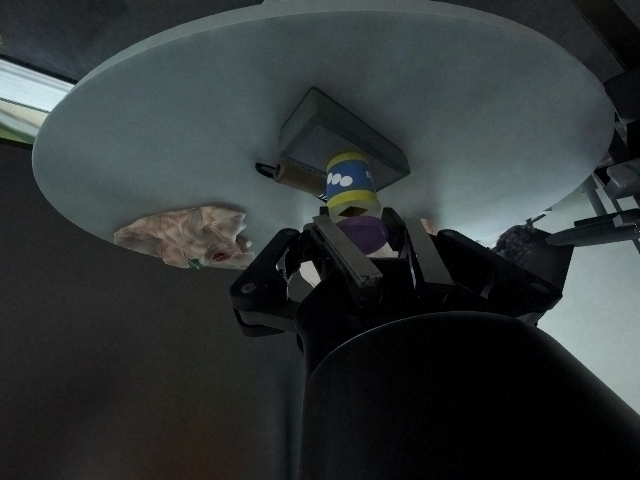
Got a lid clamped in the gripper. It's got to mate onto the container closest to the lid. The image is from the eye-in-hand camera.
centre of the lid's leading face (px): [356, 236]
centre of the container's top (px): [352, 212]
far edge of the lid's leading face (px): [358, 252]
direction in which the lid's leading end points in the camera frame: [-0.05, -0.81, 0.58]
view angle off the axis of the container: 66°
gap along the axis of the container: 0.0220 m
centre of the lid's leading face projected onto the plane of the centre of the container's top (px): [353, 212]
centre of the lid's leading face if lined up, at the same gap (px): [355, 236]
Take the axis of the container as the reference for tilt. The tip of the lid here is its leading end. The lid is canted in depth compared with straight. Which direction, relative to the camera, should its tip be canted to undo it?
Toward the camera
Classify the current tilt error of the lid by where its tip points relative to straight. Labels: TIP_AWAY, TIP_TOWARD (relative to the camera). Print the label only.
TIP_AWAY
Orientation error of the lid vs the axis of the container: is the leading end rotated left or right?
left
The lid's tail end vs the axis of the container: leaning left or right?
right
